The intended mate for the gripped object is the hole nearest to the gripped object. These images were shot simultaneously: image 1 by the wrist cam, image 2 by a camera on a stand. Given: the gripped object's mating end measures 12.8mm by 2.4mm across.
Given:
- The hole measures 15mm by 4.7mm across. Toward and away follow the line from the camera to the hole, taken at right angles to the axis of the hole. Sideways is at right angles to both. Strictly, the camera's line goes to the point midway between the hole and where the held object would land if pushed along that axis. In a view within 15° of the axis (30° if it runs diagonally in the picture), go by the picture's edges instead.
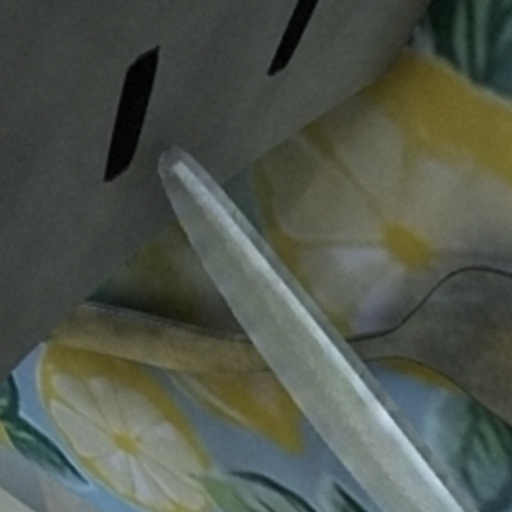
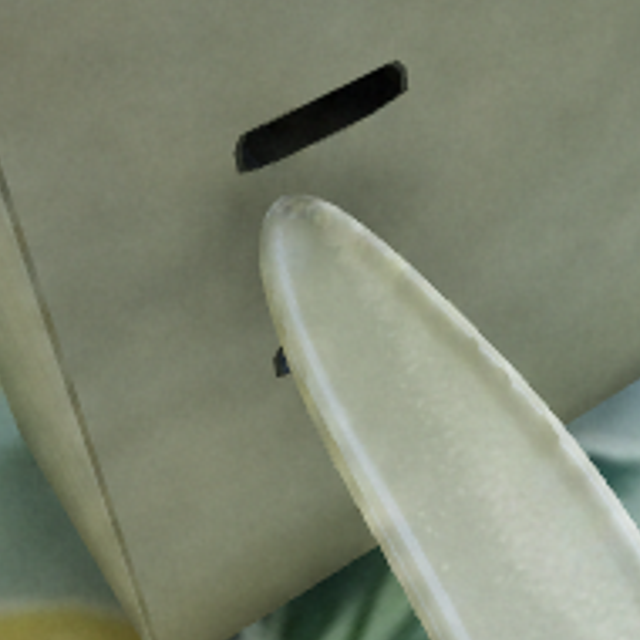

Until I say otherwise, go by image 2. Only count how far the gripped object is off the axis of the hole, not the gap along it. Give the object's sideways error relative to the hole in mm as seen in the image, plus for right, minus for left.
-6.9 mm

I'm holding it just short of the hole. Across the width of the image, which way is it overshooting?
To the left.

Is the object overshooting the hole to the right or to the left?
left

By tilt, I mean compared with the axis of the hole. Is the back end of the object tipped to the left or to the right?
left

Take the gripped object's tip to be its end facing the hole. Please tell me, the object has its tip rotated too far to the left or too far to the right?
Too far to the right.

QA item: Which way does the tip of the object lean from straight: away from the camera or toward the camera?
The tip leans 14° away from the camera.

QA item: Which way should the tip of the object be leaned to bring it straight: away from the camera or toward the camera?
The tip should be leaned 14° toward the camera.

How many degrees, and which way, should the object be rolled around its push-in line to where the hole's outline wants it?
8° clockwise.

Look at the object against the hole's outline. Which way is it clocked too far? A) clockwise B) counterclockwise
B

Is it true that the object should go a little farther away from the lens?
No

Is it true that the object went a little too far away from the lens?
Yes

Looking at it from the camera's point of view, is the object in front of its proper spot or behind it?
behind
